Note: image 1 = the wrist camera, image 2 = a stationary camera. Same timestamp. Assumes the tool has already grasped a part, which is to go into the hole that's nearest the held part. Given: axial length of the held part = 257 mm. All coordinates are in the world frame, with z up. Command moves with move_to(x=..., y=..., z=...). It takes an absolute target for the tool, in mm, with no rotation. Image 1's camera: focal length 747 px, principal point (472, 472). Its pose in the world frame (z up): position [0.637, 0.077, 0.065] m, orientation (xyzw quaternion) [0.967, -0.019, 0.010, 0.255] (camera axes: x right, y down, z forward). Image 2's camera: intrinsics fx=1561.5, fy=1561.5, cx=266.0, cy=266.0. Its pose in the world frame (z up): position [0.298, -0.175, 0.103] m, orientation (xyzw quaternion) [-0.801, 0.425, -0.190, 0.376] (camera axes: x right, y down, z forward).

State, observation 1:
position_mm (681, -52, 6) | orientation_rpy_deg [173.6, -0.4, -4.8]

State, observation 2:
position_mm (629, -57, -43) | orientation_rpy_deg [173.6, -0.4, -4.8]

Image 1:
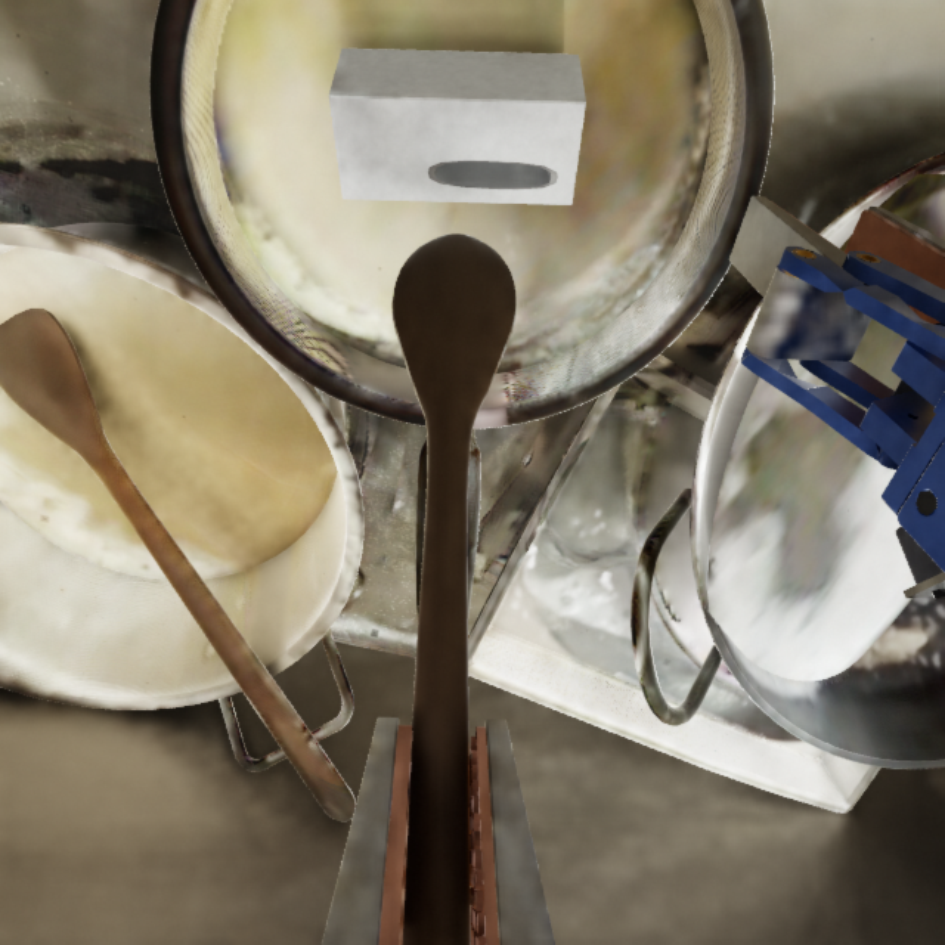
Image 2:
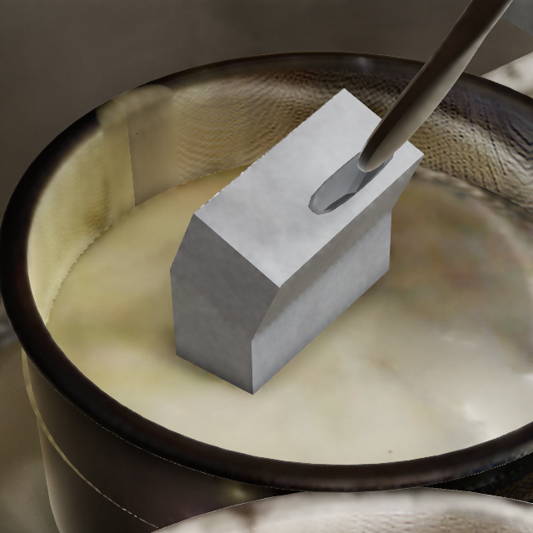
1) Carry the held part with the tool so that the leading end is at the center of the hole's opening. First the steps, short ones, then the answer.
Now at (629, -57, -43)
Move by (13, 16, -21)
x: 629 + 13 = 642
y: -57 + 16 = -41
z: -43 - 21 = -64
=> move_to(x=642, y=-41, z=-64)
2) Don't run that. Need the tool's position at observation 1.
(681, -52, 6)
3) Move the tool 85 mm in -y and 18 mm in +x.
move_to(x=647, y=-142, z=-43)
